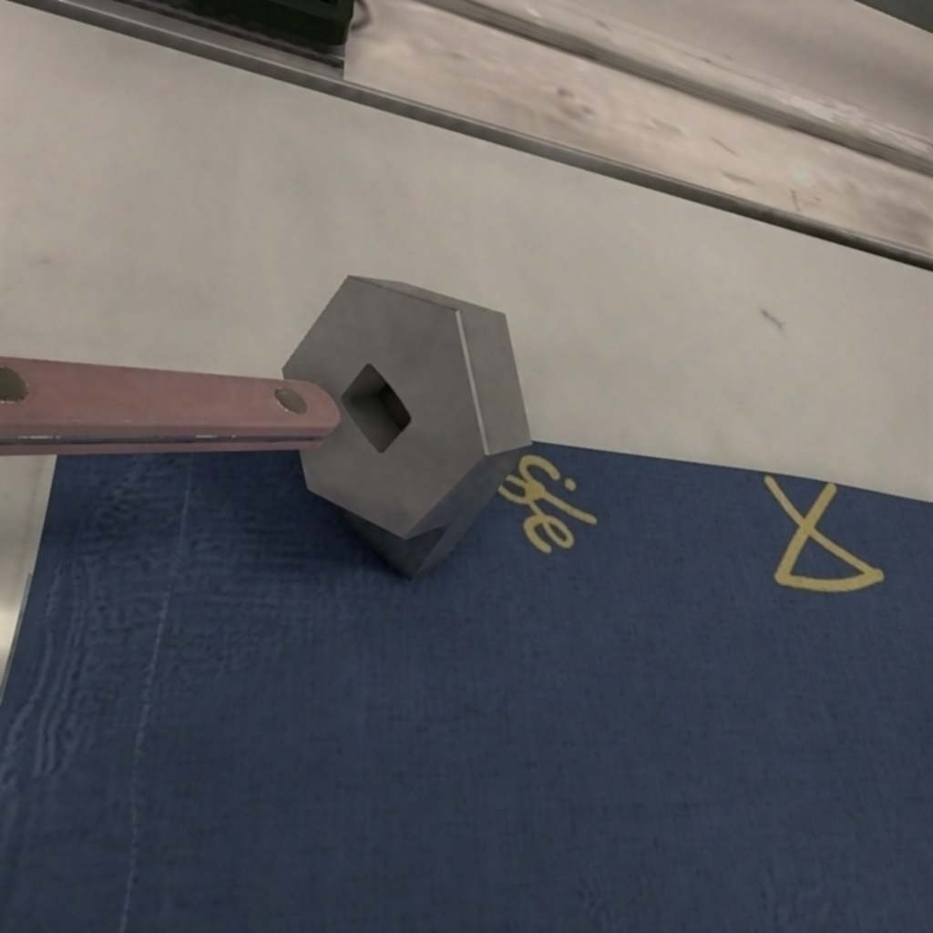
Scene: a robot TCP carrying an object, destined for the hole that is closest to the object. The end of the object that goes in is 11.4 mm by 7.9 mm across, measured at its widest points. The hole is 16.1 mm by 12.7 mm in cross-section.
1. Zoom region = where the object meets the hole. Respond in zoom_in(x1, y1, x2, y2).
zoom_in(150, 270, 440, 560)
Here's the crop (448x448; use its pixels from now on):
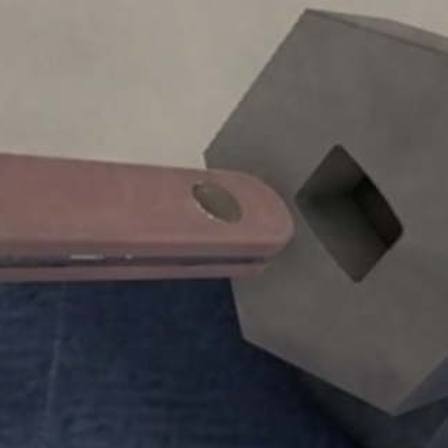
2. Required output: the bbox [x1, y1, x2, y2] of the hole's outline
[290, 138, 408, 288]
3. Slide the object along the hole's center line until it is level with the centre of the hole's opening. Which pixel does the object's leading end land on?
(343, 216)
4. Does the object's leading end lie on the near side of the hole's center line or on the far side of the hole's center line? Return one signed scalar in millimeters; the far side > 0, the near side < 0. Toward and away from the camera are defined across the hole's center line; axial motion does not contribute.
1
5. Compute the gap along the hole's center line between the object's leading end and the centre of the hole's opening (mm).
14 mm
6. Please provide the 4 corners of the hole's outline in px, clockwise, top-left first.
(339, 138), (408, 227), (354, 288), (290, 200)
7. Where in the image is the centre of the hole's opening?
(347, 213)
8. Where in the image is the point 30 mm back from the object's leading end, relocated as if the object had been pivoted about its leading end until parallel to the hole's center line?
(72, 248)
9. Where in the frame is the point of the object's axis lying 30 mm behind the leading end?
(59, 219)
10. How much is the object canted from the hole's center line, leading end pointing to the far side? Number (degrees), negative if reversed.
-3
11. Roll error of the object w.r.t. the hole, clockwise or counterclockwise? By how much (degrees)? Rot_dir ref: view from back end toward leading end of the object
Clockwise, 2°
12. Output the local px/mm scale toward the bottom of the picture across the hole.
7.4
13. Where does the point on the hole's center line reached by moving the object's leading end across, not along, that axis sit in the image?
(276, 221)
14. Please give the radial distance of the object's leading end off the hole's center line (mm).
1 mm
